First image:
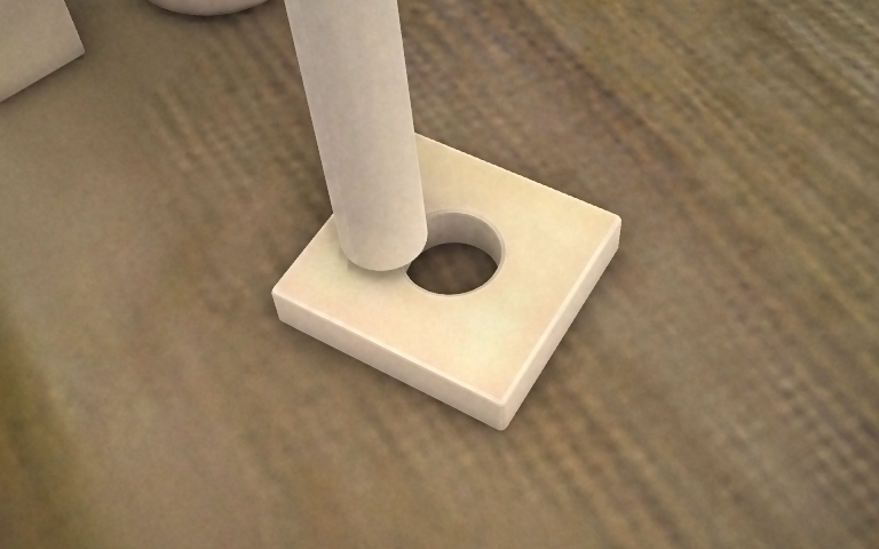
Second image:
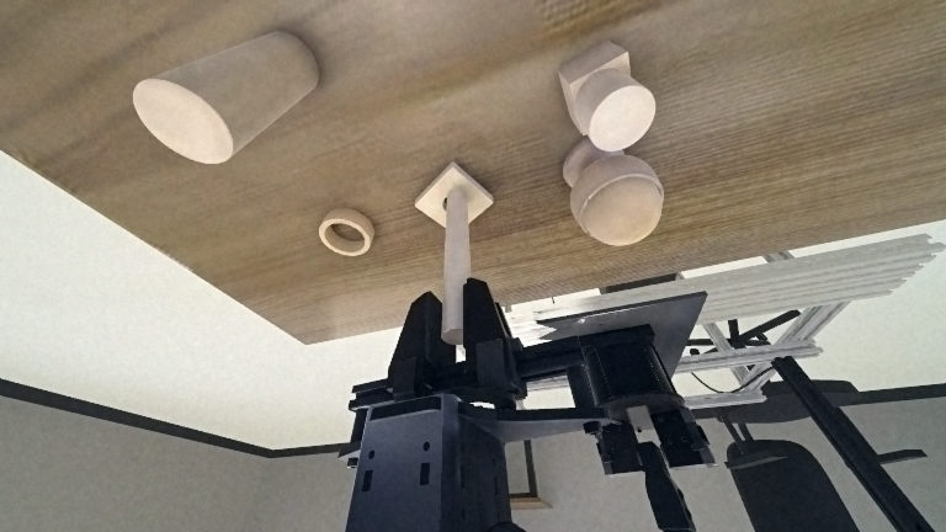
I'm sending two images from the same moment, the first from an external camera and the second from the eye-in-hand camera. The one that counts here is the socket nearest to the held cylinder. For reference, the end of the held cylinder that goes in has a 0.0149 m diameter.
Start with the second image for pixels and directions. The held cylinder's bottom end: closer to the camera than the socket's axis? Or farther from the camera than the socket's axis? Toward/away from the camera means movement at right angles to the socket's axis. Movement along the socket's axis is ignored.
closer
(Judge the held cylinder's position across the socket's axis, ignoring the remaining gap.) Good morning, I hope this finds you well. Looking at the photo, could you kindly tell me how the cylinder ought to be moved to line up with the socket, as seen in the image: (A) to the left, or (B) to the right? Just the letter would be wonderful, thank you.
A
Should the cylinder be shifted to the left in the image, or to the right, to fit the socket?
It should be shifted to the left.
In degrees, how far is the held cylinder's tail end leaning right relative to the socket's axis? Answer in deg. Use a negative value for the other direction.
1
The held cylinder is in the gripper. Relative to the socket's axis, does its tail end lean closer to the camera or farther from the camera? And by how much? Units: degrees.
0 degrees
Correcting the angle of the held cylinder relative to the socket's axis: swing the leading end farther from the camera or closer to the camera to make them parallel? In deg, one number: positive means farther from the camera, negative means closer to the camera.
0
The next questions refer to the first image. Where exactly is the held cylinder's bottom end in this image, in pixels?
[383, 236]
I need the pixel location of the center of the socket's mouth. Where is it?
[450, 251]
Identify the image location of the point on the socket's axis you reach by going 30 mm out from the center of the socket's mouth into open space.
[442, 133]
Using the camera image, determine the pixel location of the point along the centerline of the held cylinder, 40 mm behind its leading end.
[356, 61]
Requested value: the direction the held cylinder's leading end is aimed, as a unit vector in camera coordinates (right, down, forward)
[0.06, 0.59, 0.80]
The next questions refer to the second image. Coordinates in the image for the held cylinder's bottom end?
[457, 196]
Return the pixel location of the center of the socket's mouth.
[454, 205]
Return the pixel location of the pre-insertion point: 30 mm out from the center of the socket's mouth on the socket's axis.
[452, 229]
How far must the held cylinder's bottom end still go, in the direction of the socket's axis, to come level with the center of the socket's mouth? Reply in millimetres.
4 mm
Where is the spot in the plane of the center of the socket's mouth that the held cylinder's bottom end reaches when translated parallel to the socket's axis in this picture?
[457, 193]
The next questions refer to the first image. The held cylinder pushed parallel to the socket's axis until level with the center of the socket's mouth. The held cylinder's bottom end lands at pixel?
[386, 252]
